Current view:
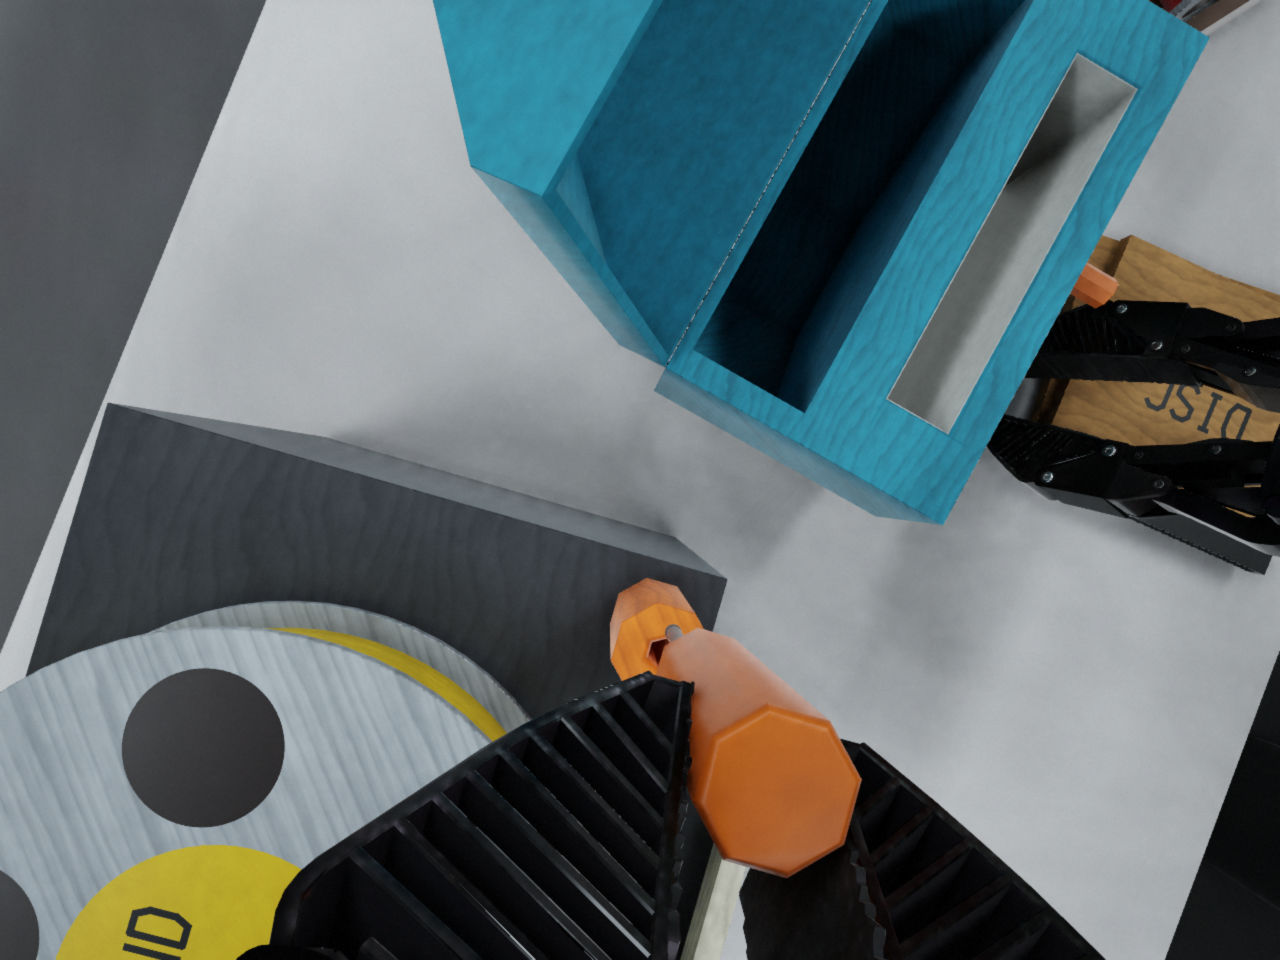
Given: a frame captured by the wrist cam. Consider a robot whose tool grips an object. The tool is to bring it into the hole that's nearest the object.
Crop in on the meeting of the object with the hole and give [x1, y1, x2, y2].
[570, 540, 740, 710]
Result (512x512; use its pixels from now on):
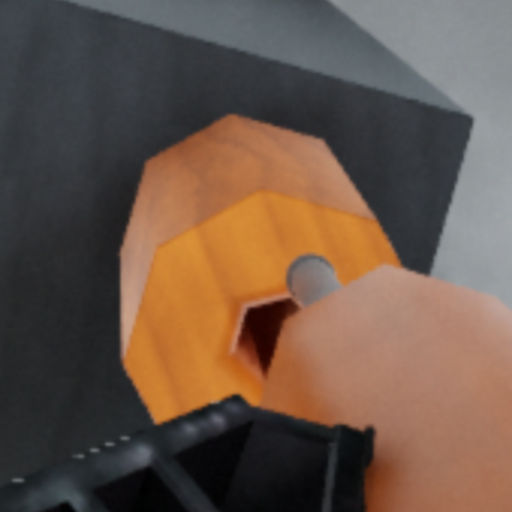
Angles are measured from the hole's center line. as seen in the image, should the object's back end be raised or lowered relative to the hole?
it should be lowered.
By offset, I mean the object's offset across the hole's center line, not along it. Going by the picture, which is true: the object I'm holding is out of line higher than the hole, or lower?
higher
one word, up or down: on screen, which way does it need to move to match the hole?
down
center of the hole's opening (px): (279, 344)
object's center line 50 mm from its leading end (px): (403, 419)
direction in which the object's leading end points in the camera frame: [-0.05, 0.06, 1.00]
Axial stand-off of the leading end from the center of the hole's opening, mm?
Can't tell exactly from nearly end-on: roughly 0 to 13 mm. A side view would settle it.
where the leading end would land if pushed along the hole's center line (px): (298, 253)
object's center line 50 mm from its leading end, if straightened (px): (396, 475)
